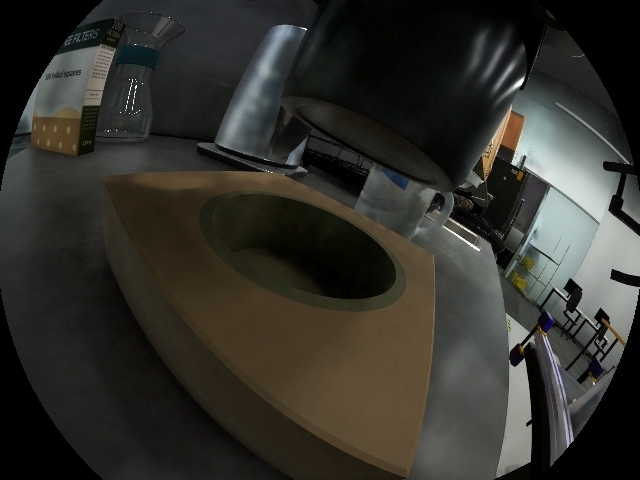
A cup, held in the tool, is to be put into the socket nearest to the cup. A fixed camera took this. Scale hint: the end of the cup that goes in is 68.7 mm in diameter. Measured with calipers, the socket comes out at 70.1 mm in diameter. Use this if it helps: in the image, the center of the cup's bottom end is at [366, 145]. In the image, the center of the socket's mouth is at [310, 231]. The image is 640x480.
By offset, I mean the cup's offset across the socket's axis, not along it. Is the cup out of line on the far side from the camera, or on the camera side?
On the camera side, 4.9 mm.
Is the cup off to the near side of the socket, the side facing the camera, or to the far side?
near
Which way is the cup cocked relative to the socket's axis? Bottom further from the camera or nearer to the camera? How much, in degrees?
Nearer, 5.9°
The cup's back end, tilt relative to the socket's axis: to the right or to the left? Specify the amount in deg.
Right, 5.1°
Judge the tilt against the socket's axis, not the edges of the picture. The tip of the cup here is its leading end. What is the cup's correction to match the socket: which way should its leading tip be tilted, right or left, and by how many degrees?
Right, 5.1 degrees
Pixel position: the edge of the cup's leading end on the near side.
[384, 124]
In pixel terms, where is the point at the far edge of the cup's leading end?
[358, 154]
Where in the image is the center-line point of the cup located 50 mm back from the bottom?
[424, 37]
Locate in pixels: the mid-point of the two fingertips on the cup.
[441, 50]
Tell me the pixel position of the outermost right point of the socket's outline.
[394, 266]
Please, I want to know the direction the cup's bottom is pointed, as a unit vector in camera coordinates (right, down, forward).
[-0.45, 0.84, 0.29]
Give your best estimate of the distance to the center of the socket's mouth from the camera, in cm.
8.2 cm
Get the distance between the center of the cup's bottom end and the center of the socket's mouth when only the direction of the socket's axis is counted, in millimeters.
35.5 mm
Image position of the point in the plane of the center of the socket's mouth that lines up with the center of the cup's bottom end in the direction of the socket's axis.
[324, 243]
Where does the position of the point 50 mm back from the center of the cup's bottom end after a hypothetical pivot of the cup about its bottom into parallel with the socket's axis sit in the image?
[416, 24]
